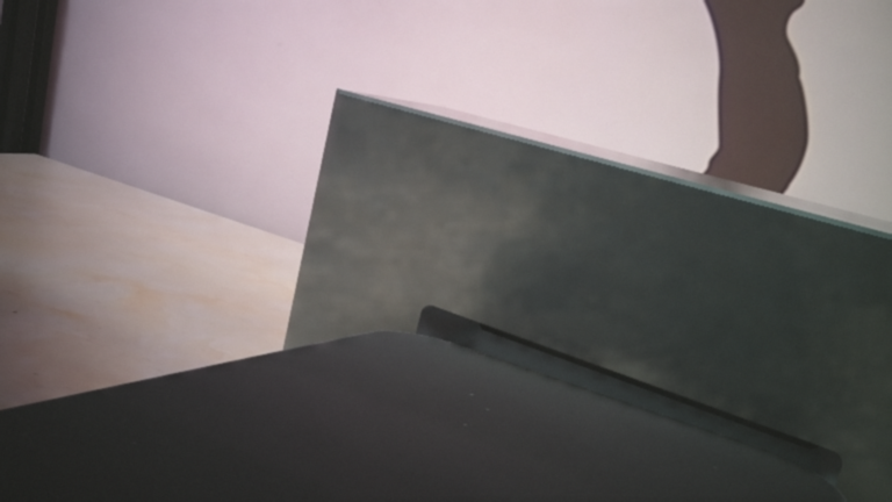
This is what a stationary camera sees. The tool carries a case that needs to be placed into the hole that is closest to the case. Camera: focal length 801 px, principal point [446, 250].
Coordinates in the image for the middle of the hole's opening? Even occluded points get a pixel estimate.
[604, 403]
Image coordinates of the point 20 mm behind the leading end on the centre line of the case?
[559, 448]
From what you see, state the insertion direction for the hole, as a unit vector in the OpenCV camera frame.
[0.41, -0.09, 0.91]
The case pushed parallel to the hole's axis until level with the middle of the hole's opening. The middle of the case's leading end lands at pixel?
[606, 401]
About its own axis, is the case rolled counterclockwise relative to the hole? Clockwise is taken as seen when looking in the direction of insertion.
Yes
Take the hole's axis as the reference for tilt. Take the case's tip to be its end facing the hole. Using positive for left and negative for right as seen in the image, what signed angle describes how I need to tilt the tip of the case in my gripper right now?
-2°
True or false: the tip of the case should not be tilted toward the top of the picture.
False
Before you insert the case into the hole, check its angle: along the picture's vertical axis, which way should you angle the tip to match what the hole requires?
Up
